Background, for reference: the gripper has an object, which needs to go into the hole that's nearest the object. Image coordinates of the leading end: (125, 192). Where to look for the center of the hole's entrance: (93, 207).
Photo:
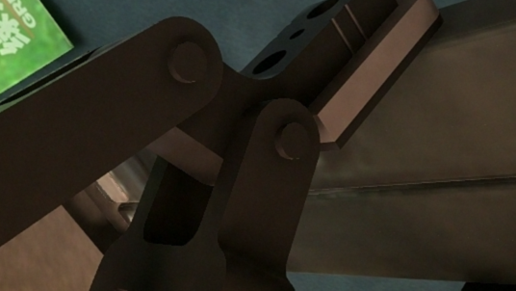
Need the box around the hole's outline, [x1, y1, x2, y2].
[27, 134, 153, 279]

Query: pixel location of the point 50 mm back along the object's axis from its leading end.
(211, 184)

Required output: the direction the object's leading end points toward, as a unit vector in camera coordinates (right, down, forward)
[-0.60, 0.13, 0.79]

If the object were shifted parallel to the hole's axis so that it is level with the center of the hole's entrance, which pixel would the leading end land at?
(89, 196)

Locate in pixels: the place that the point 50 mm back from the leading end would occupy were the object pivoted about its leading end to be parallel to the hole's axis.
(203, 184)

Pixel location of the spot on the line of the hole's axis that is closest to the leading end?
(129, 205)

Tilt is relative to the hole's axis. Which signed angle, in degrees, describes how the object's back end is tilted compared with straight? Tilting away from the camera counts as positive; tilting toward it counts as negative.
+4°

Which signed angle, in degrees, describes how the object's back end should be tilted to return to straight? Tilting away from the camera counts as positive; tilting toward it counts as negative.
-4°
